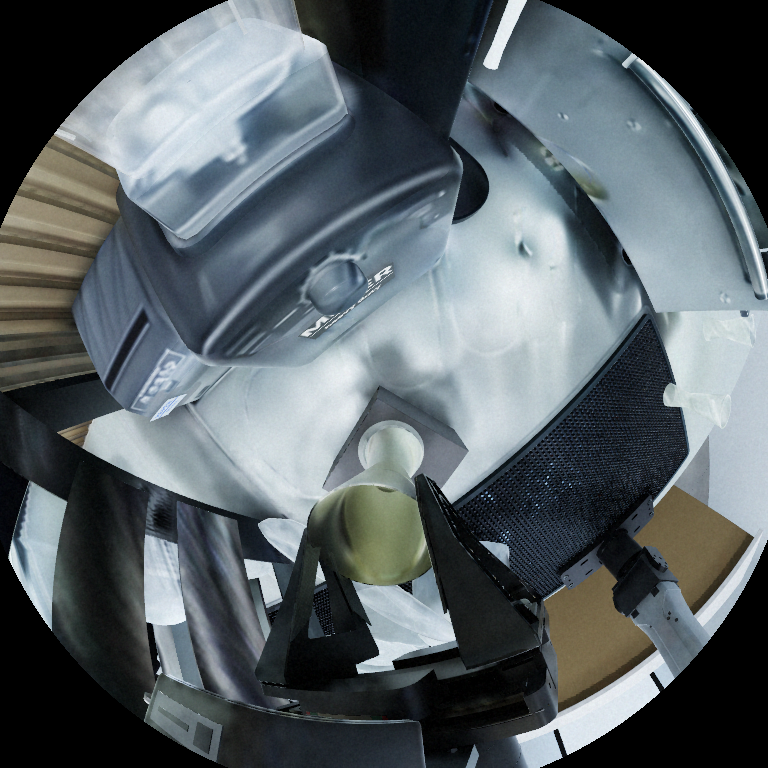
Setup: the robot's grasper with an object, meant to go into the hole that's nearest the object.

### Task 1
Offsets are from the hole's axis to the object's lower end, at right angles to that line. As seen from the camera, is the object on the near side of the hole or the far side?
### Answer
near
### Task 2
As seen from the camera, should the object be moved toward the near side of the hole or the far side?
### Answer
far
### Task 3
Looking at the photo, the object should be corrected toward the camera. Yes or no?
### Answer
No
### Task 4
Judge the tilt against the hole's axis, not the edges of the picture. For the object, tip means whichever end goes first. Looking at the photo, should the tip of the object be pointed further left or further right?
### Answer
It should be pointed further left.
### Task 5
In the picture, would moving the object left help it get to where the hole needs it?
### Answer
Yes
